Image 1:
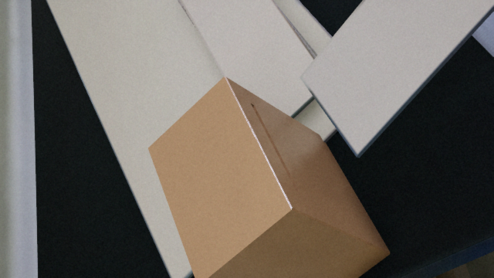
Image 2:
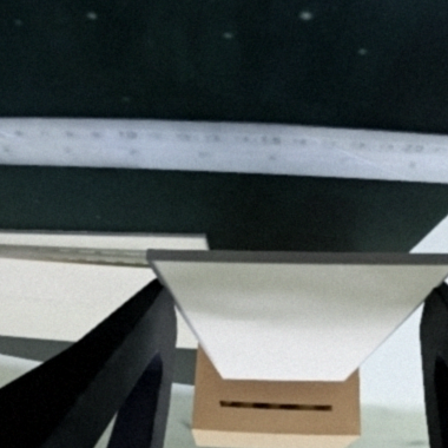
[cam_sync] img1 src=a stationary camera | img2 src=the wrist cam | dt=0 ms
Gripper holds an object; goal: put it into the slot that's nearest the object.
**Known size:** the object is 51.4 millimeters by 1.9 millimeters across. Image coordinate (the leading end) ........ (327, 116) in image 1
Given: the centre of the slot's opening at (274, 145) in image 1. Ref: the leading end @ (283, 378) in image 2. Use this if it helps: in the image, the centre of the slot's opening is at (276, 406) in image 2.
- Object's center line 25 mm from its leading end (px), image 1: (365, 71)
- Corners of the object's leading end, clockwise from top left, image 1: (298, 78), (301, 79), (359, 157), (356, 156)
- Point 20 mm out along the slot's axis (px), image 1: (308, 115)
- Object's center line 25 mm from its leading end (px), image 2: (285, 370)
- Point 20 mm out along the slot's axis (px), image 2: (280, 396)
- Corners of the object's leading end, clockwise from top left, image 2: (223, 374), (343, 376), (343, 381), (223, 378)
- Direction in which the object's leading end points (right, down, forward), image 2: [0.00, 0.39, 0.92]
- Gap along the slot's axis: 24.7 mm
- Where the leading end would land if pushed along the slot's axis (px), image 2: (278, 391)
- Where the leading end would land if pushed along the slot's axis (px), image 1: (284, 152)
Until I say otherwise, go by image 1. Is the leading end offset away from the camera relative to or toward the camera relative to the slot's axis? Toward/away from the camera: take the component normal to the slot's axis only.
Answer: Away
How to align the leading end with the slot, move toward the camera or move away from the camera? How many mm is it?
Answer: 5.0 mm toward
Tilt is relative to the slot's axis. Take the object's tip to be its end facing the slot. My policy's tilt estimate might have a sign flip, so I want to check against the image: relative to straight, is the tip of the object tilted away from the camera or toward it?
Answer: The tip is tilted away from the camera.
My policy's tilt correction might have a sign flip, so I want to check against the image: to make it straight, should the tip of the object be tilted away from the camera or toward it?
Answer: The tip should be tilted toward the camera.
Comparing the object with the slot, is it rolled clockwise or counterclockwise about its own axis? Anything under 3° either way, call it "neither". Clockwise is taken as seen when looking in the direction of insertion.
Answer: neither
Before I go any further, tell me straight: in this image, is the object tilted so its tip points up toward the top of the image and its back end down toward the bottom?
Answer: No
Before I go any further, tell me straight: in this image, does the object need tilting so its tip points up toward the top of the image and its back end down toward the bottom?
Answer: Yes
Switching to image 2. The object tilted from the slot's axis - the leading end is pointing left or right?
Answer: Right
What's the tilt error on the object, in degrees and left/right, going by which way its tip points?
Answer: 4° right
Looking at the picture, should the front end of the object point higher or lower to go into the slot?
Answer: lower
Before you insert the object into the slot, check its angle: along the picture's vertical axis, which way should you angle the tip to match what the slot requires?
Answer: Down
